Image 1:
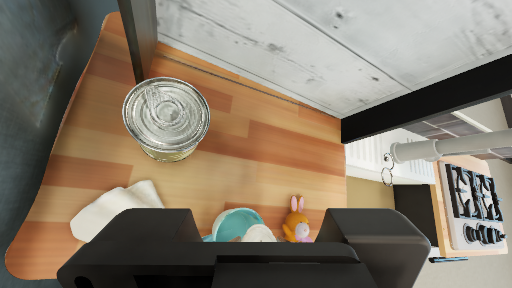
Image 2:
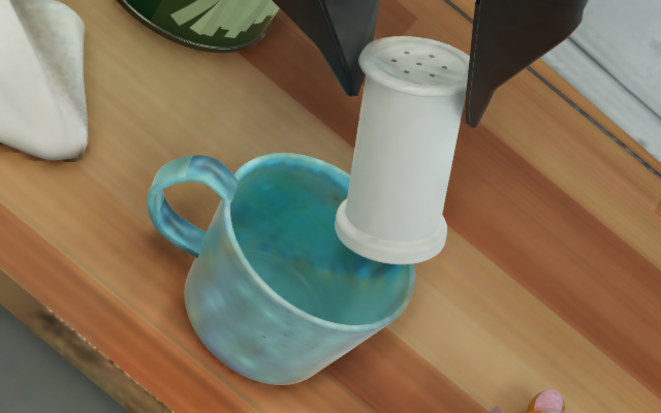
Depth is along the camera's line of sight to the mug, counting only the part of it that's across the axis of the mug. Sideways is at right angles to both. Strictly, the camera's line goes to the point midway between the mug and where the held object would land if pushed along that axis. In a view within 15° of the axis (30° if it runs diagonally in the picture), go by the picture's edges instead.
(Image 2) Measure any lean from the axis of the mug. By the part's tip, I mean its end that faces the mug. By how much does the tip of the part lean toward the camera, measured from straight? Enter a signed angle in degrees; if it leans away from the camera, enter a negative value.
4°
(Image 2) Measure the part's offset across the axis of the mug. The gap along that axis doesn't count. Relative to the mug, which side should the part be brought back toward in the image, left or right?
Left
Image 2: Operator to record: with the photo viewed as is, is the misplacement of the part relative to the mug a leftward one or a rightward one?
Rightward
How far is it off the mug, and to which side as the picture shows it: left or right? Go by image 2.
12.9 mm to the right
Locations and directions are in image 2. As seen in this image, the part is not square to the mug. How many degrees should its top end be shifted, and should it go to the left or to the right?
26 degrees, to the right
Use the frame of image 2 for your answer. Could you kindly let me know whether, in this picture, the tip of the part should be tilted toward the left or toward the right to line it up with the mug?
The tip should be tilted toward the left.
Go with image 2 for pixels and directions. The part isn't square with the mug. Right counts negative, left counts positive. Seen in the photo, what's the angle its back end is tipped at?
26°
